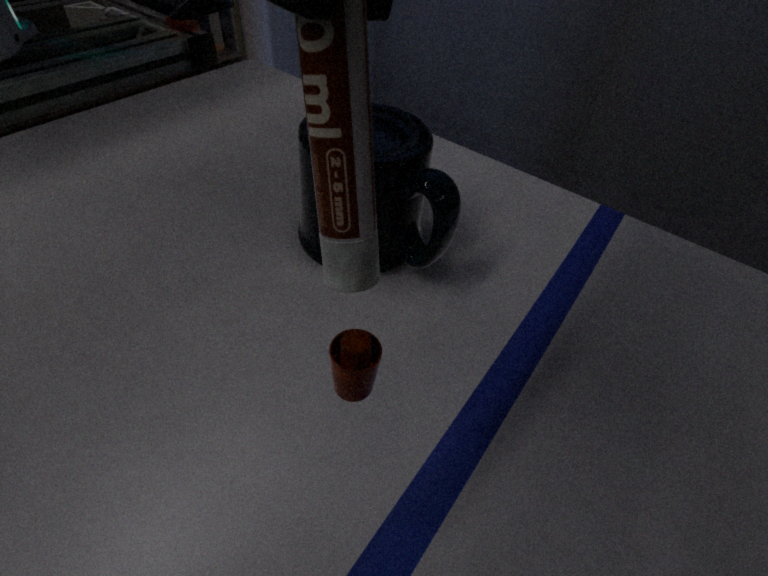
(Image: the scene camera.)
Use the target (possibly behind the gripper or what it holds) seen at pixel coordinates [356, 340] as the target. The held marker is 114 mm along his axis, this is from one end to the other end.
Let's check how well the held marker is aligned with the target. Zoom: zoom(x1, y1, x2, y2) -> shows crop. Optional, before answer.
zoom(230, 190, 450, 410)
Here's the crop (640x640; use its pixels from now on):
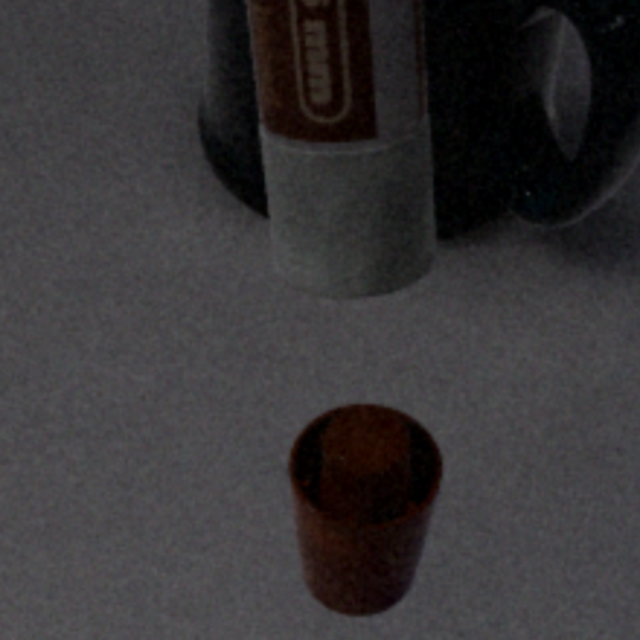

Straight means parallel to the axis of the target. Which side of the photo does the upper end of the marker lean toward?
The left.

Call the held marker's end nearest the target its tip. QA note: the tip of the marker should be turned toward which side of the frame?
Left

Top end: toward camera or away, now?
away

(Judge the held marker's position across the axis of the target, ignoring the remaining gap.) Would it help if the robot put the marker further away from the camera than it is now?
No

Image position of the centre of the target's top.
(368, 436)

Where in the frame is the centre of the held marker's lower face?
(356, 261)

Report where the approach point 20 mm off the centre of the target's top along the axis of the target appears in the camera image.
(375, 321)

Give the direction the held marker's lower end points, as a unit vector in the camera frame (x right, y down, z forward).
[0.04, 0.88, 0.47]

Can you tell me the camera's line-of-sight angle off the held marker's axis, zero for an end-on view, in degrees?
63

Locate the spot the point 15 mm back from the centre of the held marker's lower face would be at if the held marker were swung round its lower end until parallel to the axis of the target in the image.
(361, 157)

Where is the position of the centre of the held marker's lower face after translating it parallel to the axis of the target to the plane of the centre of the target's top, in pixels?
(351, 371)

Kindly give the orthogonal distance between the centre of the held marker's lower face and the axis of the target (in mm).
9.8
